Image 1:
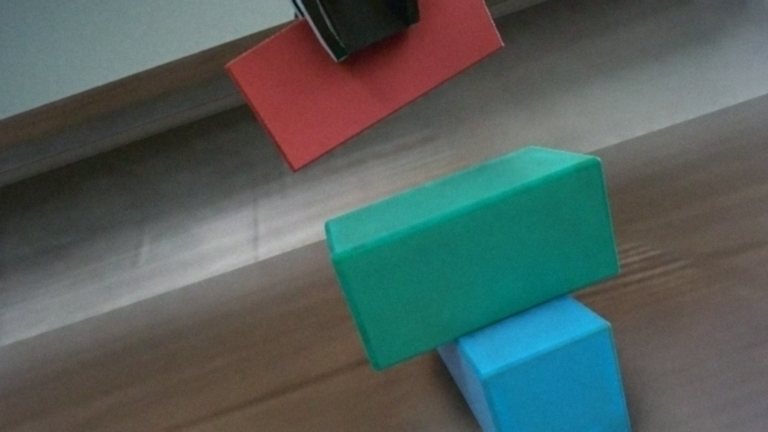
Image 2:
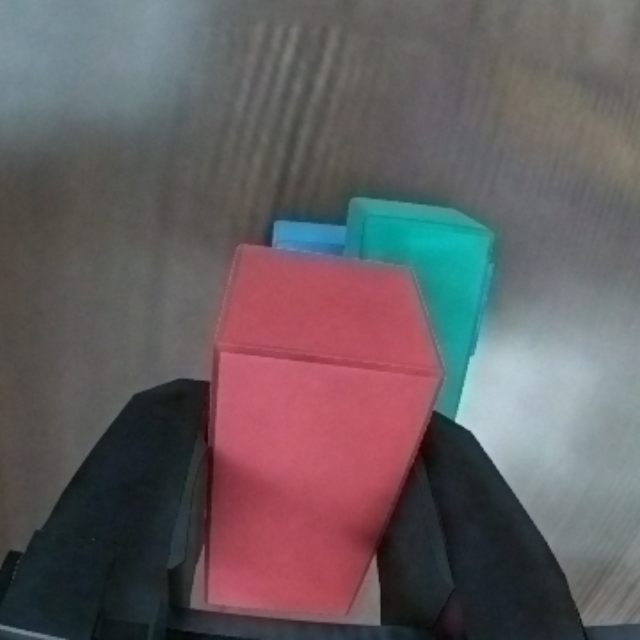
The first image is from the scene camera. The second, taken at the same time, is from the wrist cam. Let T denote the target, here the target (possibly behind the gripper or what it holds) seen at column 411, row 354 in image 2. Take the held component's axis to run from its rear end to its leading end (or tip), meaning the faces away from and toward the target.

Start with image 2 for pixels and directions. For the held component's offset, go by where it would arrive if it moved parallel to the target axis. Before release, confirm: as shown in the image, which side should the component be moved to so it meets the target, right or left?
Right
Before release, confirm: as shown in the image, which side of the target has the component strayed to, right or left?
Left
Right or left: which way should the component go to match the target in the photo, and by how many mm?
Right, 25 mm
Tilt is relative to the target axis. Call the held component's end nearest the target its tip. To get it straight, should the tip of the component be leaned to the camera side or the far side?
Lean it 10° to the far side.
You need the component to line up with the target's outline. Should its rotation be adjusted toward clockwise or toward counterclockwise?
It should be adjusted toward counterclockwise.
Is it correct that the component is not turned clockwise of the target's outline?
No
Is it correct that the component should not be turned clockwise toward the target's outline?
Yes
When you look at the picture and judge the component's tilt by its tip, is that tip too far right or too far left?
The tip is too far right.
